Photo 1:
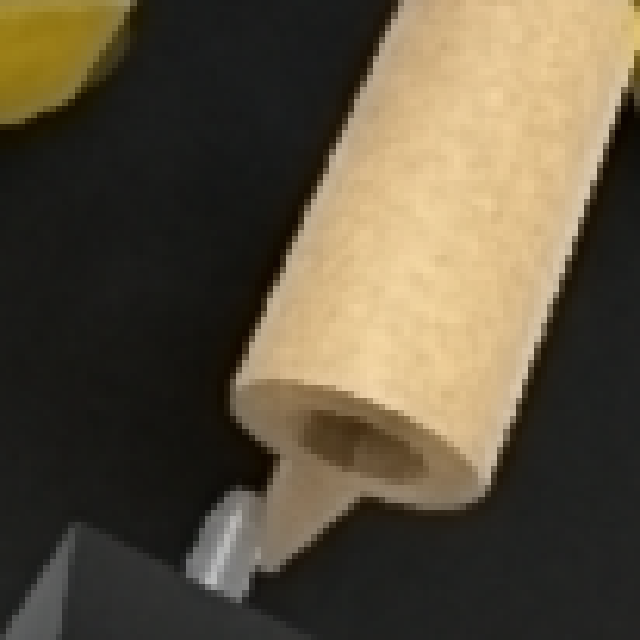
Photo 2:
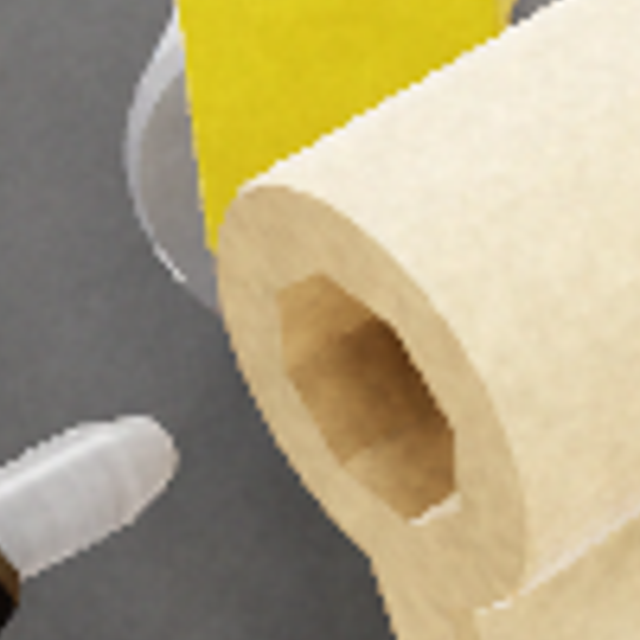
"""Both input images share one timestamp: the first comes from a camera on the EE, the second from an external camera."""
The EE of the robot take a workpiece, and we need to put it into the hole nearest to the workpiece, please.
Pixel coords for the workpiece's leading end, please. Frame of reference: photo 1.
[248, 497]
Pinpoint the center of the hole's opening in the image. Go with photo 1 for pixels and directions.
[355, 447]
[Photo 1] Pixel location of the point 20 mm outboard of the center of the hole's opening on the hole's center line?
[285, 627]
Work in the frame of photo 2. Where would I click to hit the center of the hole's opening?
[366, 399]
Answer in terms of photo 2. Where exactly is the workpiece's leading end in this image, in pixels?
[160, 445]
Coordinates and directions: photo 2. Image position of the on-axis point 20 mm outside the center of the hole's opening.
[77, 581]
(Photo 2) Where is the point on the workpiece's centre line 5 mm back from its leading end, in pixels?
[87, 483]
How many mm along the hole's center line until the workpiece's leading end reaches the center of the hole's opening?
9.0 mm
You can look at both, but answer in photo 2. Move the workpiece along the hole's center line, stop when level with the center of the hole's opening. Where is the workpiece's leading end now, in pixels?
[284, 368]
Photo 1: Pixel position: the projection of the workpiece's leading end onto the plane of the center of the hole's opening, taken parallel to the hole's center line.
[281, 418]
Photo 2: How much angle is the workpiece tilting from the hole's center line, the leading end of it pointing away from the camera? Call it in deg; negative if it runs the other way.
2.4
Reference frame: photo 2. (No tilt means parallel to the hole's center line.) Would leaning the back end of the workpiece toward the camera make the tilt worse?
Yes
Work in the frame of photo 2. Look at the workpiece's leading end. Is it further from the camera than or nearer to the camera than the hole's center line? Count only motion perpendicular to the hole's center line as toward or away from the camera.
Further
